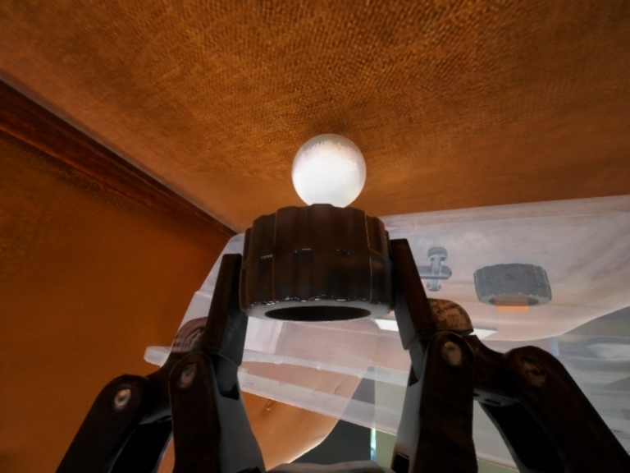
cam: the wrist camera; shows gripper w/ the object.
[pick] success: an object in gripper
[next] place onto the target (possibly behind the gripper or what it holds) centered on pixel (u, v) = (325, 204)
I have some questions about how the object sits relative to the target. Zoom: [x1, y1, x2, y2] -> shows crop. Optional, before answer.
[220, 160, 410, 350]
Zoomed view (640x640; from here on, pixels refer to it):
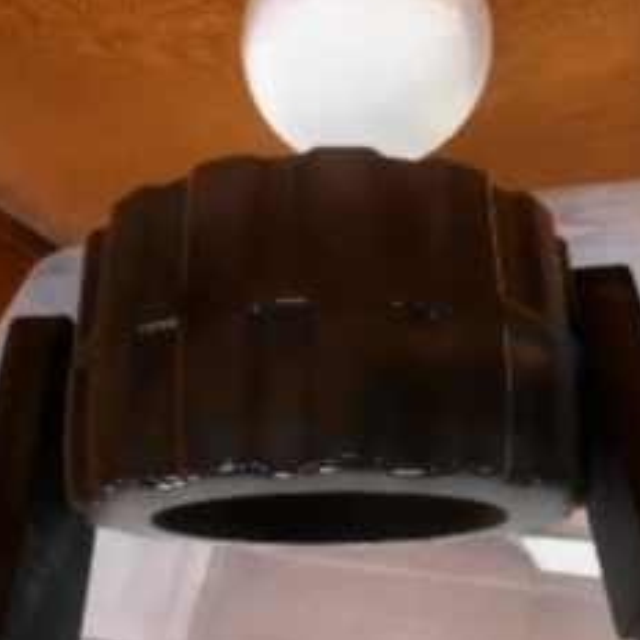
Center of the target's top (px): (355, 148)
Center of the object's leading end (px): (325, 271)
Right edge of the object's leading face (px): (556, 271)
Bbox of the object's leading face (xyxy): [87, 139, 563, 349]
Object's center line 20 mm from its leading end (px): (327, 422)
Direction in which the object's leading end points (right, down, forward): [-0.01, -0.90, 0.44]
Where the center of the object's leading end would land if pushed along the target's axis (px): (337, 157)
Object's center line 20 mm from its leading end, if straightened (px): (310, 421)
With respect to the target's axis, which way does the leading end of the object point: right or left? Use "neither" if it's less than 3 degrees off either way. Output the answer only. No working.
Left
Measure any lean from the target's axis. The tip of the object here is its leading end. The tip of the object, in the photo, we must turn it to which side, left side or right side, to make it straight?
right
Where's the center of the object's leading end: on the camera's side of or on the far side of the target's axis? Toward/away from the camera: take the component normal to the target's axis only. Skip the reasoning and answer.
Far side
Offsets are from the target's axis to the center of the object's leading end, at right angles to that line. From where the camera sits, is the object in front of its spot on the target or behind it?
behind
